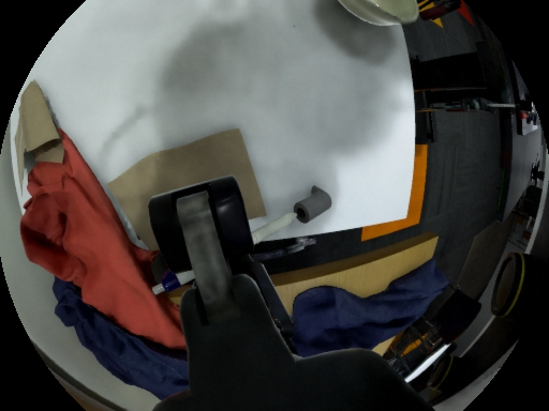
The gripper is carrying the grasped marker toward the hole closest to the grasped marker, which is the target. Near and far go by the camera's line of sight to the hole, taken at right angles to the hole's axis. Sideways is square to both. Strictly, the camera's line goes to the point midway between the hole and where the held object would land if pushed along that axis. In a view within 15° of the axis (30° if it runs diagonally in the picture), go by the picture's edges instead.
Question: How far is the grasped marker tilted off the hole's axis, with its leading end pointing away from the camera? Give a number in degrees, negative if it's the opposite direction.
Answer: 4
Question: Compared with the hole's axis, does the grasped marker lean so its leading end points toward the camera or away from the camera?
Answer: Away
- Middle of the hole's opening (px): (301, 213)
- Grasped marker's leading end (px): (296, 214)
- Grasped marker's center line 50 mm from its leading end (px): (255, 237)
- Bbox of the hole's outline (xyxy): [296, 207, 305, 218]
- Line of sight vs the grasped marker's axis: 51 degrees
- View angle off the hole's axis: 53 degrees
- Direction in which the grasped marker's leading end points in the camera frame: [0.74, -0.36, 0.57]
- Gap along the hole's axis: 4.3 mm
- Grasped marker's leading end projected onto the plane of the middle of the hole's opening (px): (299, 212)
